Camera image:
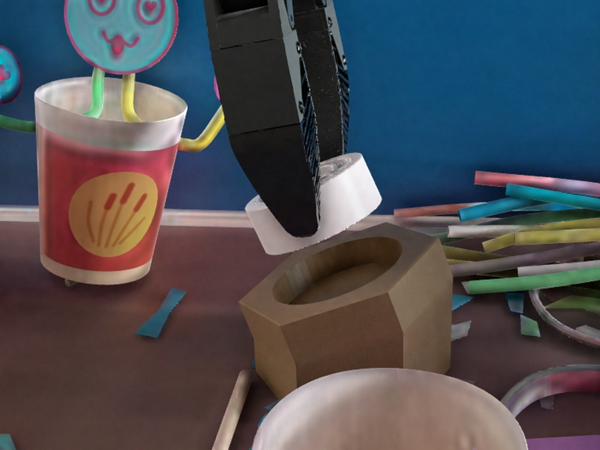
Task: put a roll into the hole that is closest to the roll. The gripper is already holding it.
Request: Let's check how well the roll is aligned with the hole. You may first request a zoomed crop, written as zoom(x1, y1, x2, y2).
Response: zoom(240, 120, 510, 390)
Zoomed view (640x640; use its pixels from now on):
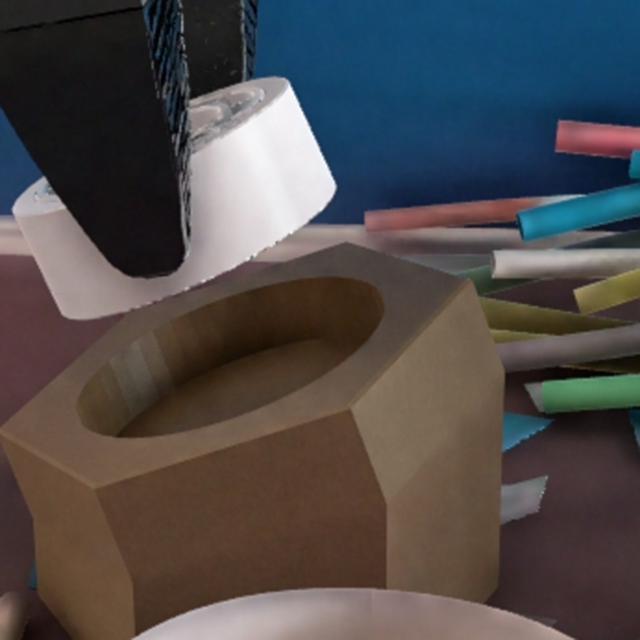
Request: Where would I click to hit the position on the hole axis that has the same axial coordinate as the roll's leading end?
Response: (187, 247)
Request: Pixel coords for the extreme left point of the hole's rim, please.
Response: (75, 414)
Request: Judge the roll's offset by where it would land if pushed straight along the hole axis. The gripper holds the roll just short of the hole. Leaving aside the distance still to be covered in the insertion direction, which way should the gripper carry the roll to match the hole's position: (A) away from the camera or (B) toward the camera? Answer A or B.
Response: A
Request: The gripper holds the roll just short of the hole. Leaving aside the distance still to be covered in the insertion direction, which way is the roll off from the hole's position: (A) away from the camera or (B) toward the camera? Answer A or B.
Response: B
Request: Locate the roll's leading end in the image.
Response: (198, 249)
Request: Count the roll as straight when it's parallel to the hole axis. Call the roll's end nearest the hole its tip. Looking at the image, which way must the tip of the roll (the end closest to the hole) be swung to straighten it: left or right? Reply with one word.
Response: left
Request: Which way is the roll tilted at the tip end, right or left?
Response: Right
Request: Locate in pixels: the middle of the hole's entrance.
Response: (229, 354)
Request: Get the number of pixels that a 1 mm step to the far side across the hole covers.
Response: 2.0
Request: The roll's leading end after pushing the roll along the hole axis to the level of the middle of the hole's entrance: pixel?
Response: (240, 356)
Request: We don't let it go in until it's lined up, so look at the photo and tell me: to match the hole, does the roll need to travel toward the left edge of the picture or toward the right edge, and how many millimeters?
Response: Toward the left edge, 2 mm
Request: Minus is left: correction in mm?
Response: -2 mm
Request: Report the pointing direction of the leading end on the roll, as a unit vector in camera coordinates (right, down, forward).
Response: [0.42, 0.89, 0.20]
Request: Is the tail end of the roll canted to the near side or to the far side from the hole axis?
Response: Far side
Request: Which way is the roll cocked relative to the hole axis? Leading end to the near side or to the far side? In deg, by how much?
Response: 6 degrees to the near side
